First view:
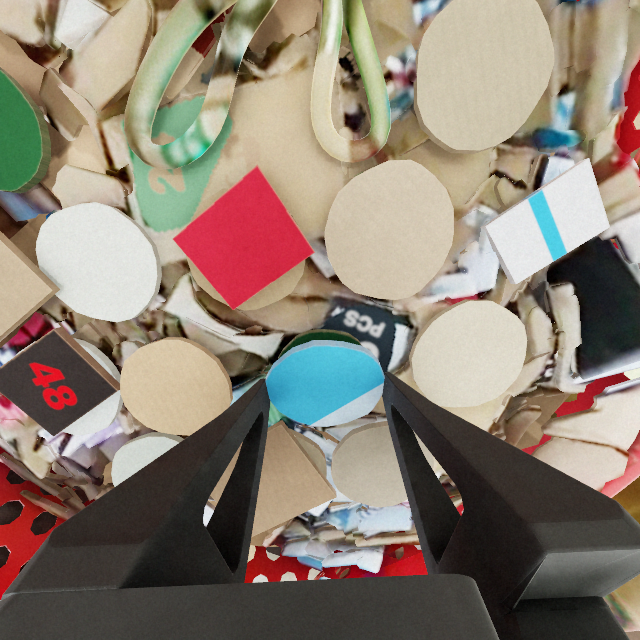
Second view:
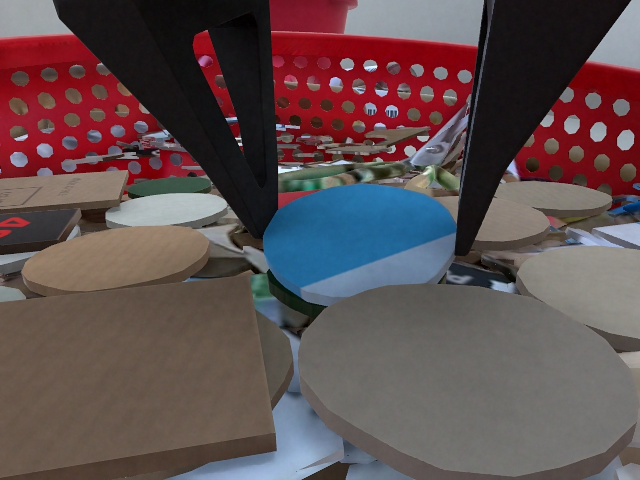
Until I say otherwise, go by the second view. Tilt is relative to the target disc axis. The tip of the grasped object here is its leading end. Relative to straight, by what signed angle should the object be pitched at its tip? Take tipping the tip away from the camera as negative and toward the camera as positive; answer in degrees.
+15.9°
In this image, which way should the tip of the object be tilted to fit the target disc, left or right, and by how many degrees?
Left, 3.3 degrees
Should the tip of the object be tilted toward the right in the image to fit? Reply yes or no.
no
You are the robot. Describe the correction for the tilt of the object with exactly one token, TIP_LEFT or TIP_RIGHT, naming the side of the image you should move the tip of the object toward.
TIP_LEFT
